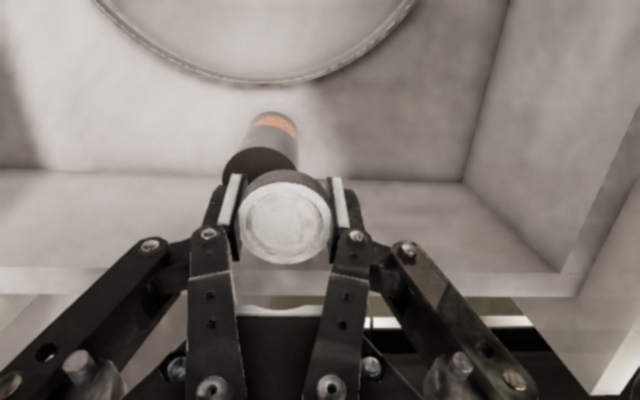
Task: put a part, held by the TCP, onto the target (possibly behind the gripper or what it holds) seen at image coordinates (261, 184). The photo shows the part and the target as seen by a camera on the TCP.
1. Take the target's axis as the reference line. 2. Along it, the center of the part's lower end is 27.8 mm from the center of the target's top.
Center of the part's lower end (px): (286, 210)
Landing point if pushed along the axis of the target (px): (287, 185)
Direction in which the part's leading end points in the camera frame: [-0.05, -0.48, 0.87]
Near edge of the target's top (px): (266, 147)
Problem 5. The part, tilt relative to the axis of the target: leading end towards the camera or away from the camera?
Towards
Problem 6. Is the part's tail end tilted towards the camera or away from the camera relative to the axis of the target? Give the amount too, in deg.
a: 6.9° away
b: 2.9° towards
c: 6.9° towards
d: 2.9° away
d
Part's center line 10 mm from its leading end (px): (285, 222)
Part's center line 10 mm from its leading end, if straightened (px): (285, 221)
